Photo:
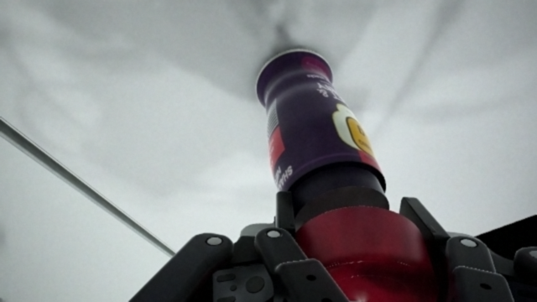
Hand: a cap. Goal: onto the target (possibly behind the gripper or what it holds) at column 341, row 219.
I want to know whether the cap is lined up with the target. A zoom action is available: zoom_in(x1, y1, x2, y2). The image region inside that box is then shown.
zoom_in(200, 62, 440, 302)
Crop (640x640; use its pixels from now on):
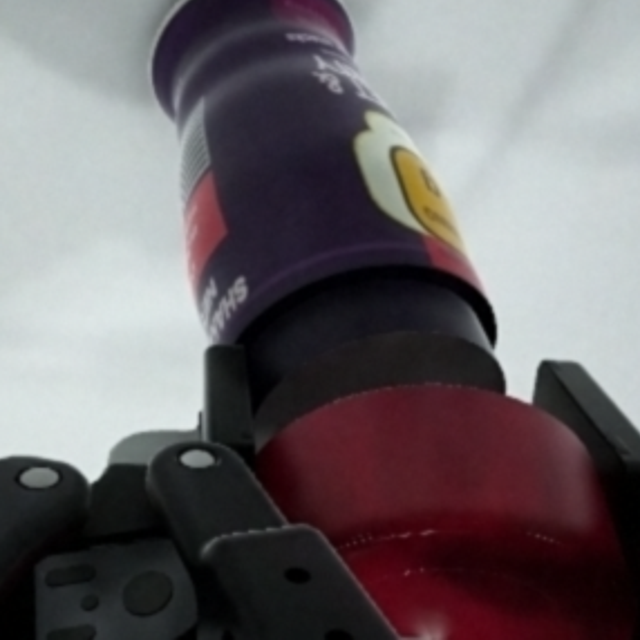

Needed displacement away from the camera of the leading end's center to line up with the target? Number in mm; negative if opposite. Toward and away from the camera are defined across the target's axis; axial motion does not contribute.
5.9

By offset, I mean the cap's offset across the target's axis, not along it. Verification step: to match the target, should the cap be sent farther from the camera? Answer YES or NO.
YES

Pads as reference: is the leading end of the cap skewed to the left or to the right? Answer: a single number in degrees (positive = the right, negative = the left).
0

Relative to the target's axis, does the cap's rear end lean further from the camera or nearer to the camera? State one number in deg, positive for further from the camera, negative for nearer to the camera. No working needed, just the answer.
-8

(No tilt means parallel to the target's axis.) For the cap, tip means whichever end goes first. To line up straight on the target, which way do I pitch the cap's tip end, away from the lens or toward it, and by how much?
Toward the lens, 8°

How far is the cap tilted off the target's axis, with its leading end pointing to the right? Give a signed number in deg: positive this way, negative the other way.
8

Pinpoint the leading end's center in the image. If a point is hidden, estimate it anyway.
(412, 507)

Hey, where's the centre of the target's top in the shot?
(378, 420)

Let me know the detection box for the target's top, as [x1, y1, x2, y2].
[251, 331, 504, 495]

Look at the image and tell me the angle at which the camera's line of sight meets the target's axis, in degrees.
56°

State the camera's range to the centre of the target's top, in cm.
16.9 cm

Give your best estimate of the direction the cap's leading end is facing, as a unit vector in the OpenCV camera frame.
[0.04, -0.61, 0.79]

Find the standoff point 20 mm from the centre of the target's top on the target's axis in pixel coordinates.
(416, 529)

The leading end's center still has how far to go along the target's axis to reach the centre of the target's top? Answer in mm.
19.7 mm

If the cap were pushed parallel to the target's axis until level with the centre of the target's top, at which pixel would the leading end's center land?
(374, 398)
